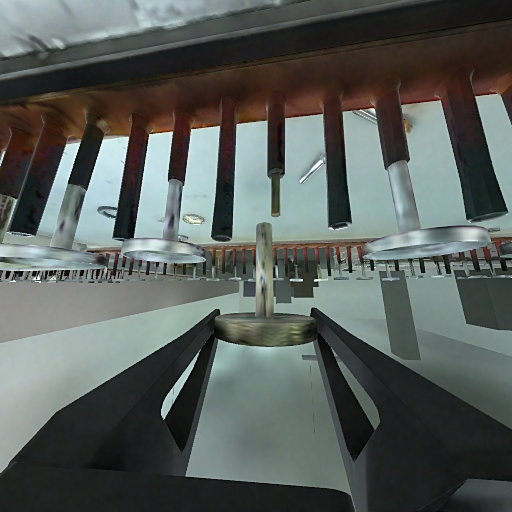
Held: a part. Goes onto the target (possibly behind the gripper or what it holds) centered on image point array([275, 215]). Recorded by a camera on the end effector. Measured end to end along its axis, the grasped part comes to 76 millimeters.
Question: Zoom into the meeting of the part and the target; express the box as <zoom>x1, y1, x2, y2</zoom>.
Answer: <zoom>210, 190, 310, 290</zoom>
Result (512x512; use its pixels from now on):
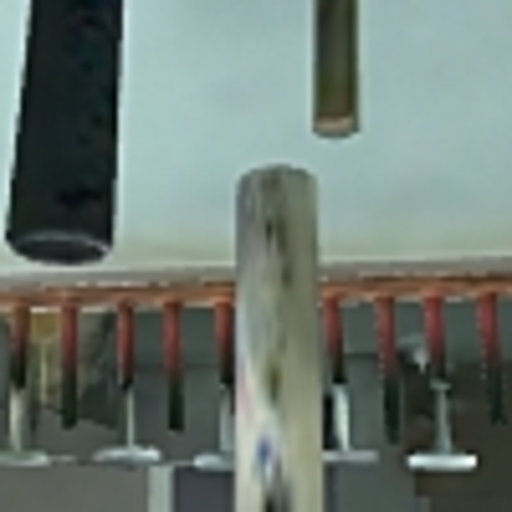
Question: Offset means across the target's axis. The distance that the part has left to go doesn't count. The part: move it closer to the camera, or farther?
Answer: Farther
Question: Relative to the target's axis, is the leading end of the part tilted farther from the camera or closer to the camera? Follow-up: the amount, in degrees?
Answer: farther, 5.0°
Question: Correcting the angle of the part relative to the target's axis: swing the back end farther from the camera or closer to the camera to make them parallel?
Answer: farther
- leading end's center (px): [277, 184]
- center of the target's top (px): [336, 131]
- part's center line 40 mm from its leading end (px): [278, 444]
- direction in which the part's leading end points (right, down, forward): [0.01, -0.96, 0.27]
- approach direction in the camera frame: [0.00, -0.98, 0.19]
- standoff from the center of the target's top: 12.9 mm
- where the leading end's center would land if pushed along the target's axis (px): [276, 107]
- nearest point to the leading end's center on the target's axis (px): [339, 204]
